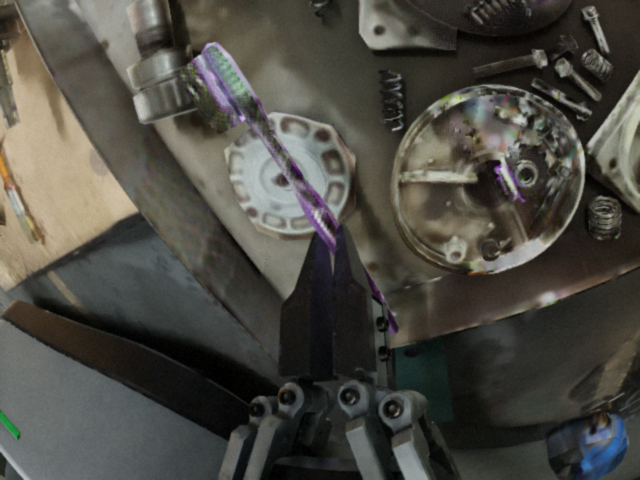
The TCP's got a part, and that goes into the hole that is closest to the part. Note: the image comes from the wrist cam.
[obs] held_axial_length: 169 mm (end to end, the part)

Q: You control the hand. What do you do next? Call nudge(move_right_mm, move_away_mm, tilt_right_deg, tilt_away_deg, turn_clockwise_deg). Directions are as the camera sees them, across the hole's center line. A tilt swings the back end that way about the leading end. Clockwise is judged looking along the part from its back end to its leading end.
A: nudge(6.4, -1.1, 7, 7, 0)
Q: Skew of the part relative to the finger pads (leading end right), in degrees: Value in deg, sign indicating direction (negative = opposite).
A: -1
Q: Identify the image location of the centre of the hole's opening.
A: (412, 352)
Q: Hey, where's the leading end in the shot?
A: (394, 332)
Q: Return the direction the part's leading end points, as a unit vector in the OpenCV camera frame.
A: [0.47, 0.68, 0.56]
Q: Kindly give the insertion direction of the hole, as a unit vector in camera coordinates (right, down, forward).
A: [0.37, 0.79, 0.48]
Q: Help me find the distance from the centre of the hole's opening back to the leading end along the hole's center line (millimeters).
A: 23 mm
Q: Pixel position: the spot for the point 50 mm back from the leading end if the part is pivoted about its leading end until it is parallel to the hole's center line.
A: (371, 270)
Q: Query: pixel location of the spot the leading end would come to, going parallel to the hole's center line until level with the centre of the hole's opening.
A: (402, 354)
